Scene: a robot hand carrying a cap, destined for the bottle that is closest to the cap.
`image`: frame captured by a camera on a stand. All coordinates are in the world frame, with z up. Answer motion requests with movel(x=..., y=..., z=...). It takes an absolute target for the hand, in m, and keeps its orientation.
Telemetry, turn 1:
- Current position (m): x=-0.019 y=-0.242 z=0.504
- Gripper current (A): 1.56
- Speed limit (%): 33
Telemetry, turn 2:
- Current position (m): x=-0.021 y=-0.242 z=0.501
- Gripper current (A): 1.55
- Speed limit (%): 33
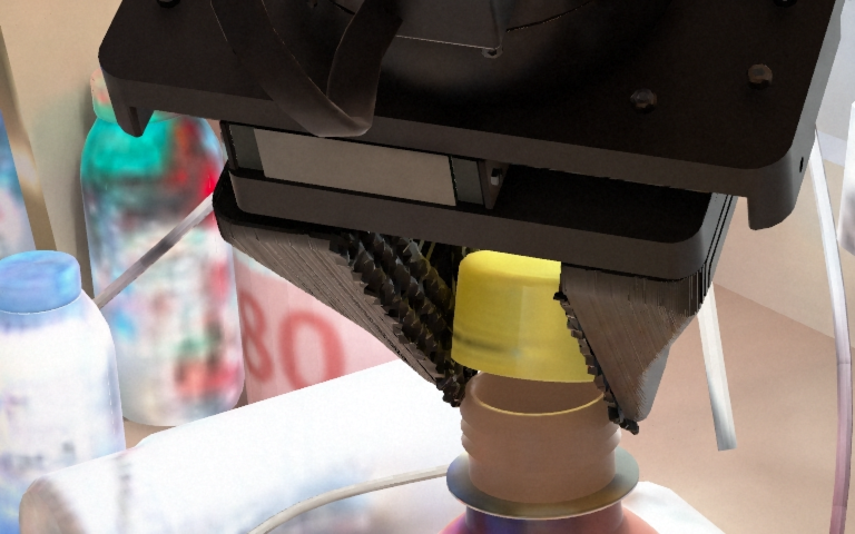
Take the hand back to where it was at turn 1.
movel(x=-0.019, y=-0.242, z=0.504)
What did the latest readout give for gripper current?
1.55 A
